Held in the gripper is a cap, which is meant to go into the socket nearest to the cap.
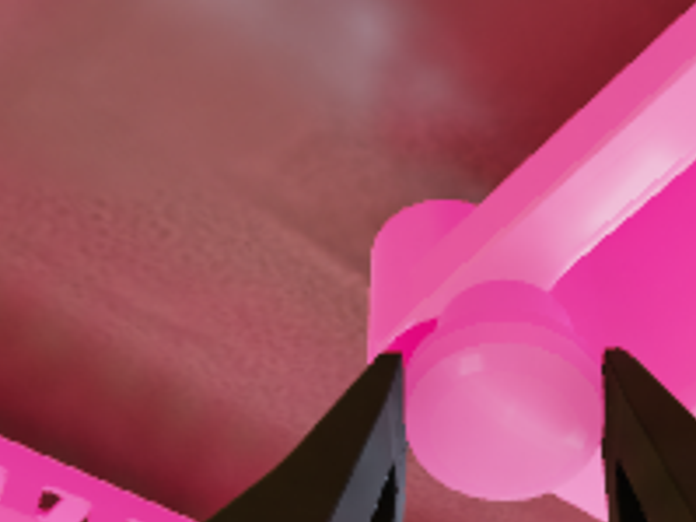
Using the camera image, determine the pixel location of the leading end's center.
(504, 339)
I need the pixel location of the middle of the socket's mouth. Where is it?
(450, 369)
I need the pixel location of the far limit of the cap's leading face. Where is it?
(509, 395)
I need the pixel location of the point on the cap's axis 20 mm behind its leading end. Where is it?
(504, 425)
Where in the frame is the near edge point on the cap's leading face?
(498, 279)
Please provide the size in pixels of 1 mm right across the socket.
5.9
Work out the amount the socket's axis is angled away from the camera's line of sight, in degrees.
45°
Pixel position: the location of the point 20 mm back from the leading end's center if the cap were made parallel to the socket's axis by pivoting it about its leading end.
(521, 440)
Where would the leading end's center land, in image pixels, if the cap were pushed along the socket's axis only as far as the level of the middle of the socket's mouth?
(500, 316)
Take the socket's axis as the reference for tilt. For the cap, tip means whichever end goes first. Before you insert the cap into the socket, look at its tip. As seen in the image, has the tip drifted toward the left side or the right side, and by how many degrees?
The right side, 6 degrees
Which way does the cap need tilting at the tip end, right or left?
Left
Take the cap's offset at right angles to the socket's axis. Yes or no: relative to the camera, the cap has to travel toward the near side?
No
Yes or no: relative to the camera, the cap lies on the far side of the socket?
No
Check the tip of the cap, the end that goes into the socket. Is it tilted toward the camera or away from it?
Away from it
